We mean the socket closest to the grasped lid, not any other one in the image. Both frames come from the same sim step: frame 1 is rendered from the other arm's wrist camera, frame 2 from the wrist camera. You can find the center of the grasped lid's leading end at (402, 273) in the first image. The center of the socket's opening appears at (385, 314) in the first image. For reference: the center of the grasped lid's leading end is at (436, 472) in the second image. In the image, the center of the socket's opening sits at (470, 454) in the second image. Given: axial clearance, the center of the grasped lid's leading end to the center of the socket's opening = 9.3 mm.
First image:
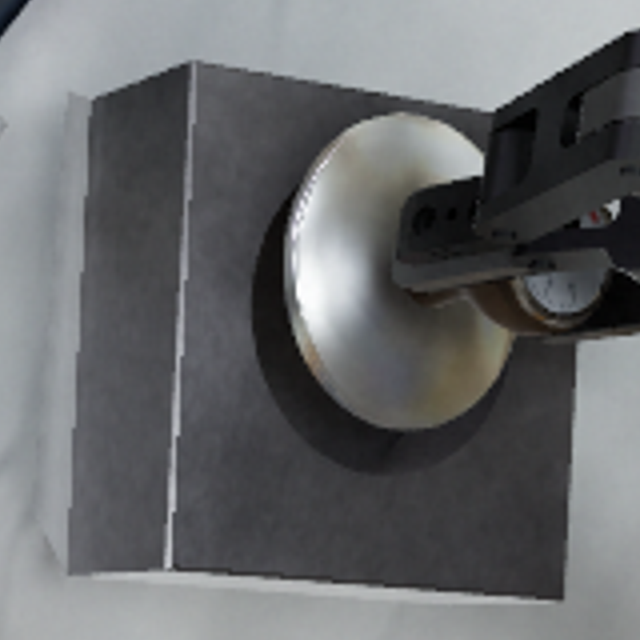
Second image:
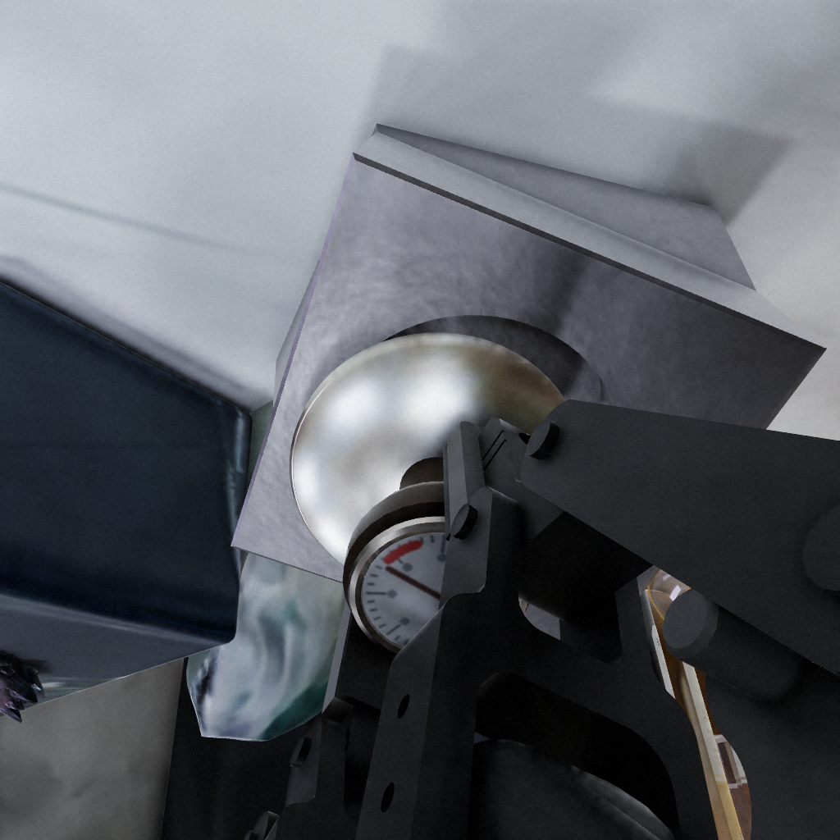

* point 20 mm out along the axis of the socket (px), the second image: (470, 499)
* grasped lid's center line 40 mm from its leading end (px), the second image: (437, 571)
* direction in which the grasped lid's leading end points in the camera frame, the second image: [0.02, -0.40, 0.91]
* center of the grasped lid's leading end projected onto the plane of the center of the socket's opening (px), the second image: (438, 453)
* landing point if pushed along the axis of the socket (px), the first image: (377, 279)
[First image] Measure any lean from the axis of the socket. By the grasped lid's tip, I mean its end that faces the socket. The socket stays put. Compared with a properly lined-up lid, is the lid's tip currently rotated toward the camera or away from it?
The tip is rotated 5° toward the camera.
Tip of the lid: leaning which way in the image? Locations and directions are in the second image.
Left
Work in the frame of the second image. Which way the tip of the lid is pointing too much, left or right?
It points too much to the left.
